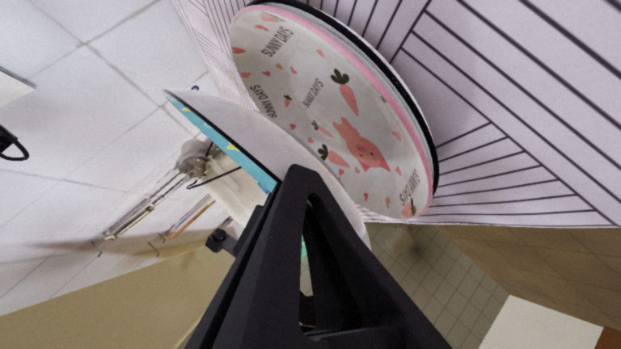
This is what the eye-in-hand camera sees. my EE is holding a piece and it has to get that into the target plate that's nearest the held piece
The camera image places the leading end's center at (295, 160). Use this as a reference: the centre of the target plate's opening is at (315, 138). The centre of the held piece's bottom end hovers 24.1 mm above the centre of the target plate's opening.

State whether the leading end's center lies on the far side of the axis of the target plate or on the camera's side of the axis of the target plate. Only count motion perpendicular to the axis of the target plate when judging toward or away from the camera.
Far side
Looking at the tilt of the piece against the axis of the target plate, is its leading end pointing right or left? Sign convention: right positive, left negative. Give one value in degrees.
-3
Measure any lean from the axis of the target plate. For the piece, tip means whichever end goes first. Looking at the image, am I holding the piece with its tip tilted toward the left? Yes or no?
Yes
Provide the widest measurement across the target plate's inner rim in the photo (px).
260 px
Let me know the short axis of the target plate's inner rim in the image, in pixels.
102 px
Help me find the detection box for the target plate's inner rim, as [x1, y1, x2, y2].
[231, 13, 426, 216]
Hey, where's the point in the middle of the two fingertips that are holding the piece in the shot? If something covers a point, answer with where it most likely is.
(299, 173)
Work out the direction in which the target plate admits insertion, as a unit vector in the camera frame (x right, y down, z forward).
[0.68, -0.71, 0.21]
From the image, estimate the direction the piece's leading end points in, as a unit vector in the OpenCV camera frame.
[0.63, -0.75, 0.21]
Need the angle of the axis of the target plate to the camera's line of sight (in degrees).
70°
